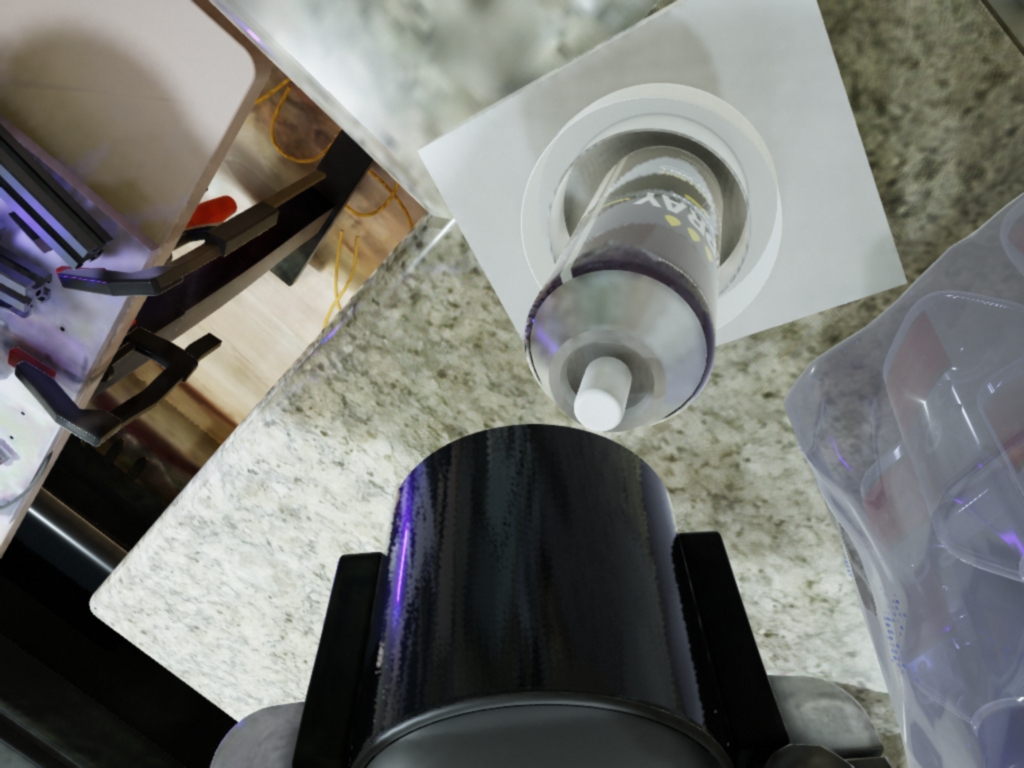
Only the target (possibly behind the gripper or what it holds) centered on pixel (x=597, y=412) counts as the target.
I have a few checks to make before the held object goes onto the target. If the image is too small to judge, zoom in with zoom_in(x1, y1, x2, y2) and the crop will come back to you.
zoom_in(200, 198, 770, 768)
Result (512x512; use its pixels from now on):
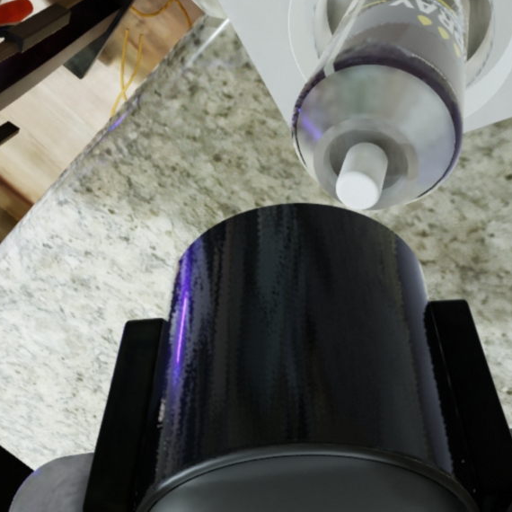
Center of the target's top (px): (357, 192)
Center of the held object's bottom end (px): (297, 301)
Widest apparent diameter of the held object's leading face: 255 px
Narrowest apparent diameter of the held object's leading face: 177 px
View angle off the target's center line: 34.0 degrees
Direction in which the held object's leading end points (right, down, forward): [0.00, -0.59, 0.81]
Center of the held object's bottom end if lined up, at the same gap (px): (321, 313)
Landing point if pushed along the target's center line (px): (338, 183)

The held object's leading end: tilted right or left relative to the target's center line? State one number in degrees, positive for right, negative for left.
-15.7

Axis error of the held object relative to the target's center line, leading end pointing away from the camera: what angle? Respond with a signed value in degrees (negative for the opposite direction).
-1.4

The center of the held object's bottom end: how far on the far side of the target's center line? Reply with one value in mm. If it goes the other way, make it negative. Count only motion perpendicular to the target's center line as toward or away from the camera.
-1

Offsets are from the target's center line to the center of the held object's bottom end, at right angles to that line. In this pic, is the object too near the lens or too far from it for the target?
Too near
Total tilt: 15.8 degrees
